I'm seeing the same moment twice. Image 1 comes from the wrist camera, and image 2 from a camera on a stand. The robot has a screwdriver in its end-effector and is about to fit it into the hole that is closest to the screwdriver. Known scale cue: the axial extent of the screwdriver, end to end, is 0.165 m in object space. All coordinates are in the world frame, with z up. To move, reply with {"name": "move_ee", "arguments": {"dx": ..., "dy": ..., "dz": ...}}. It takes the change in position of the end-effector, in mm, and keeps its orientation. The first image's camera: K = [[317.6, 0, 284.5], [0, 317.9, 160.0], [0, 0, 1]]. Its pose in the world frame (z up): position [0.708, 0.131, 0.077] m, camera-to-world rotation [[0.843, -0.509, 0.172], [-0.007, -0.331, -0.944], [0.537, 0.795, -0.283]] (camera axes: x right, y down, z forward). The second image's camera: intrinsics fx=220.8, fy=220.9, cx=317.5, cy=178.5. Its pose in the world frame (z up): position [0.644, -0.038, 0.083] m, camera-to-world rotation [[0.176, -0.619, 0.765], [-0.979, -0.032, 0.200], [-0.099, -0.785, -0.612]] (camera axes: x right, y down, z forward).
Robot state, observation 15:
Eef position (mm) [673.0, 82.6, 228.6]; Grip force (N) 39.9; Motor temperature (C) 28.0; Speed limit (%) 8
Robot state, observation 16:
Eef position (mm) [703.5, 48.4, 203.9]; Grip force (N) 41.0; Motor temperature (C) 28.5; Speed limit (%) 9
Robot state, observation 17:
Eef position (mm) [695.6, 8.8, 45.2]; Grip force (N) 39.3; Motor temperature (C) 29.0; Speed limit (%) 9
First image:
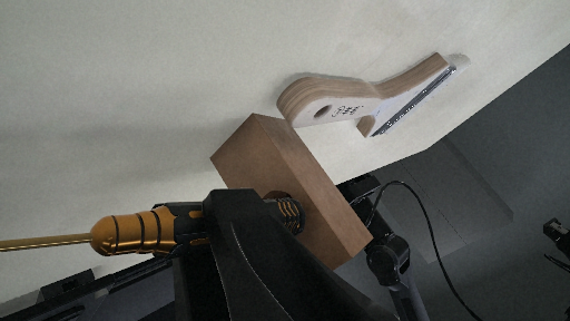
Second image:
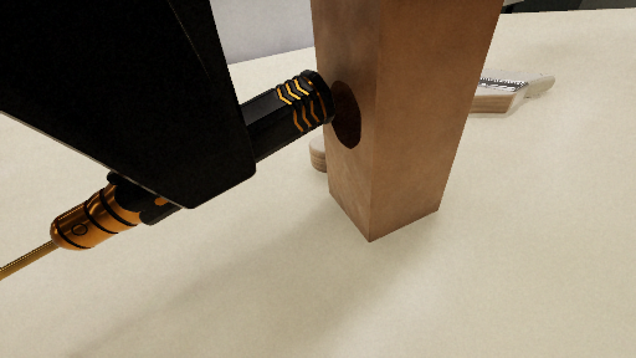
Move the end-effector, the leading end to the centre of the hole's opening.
{"name": "move_ee", "arguments": {"dx": -3.6, "dy": -8.1, "dz": -6.4}}

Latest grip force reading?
39.3 N

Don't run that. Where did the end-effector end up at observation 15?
[673.0, 82.6, 228.6]

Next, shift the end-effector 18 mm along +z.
{"name": "move_ee", "arguments": {"dx": 0.0, "dy": 0.0, "dz": 18.0}}
